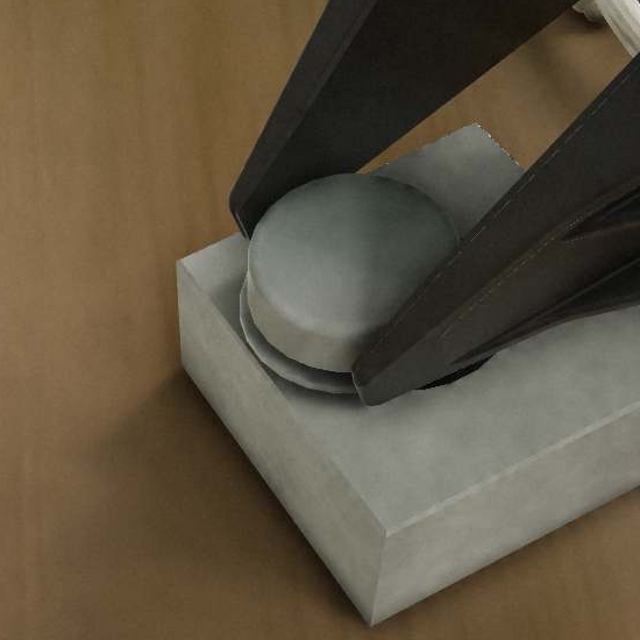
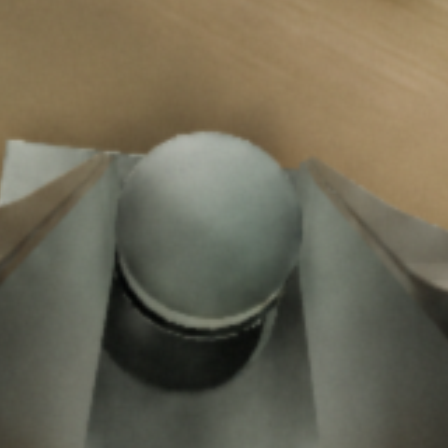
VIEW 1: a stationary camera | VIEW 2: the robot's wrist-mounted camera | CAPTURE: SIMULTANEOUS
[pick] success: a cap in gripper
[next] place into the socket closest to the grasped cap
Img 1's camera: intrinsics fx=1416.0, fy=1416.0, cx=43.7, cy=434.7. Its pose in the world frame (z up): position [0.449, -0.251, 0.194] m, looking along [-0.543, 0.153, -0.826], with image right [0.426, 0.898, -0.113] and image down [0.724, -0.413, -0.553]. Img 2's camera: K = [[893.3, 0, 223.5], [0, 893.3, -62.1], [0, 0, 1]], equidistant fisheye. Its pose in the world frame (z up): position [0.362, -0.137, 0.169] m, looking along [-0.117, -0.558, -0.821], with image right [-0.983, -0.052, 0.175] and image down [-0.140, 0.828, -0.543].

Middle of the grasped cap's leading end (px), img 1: (346, 306)
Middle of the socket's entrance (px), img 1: (401, 304)
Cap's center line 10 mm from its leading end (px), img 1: (352, 265)
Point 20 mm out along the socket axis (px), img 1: (415, 211)
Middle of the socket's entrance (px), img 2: (183, 295)
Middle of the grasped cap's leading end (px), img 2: (203, 245)
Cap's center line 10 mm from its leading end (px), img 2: (209, 229)
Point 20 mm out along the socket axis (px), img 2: (202, 270)
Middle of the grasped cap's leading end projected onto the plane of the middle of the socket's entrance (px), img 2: (201, 248)
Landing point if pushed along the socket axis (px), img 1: (345, 316)
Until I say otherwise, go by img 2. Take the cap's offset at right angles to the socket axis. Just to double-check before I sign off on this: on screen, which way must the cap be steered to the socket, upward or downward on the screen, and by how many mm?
Downward, 8 mm
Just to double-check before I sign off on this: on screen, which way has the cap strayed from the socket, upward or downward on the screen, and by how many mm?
Upward, 8 mm
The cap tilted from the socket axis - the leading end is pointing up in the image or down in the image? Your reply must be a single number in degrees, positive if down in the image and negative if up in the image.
1
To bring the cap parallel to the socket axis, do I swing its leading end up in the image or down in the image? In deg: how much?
Up, 1 degree
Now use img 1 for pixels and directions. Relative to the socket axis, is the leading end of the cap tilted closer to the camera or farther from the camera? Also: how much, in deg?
Farther, 3 degrees
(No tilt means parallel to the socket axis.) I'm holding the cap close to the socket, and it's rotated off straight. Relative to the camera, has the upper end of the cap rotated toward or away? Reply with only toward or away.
toward
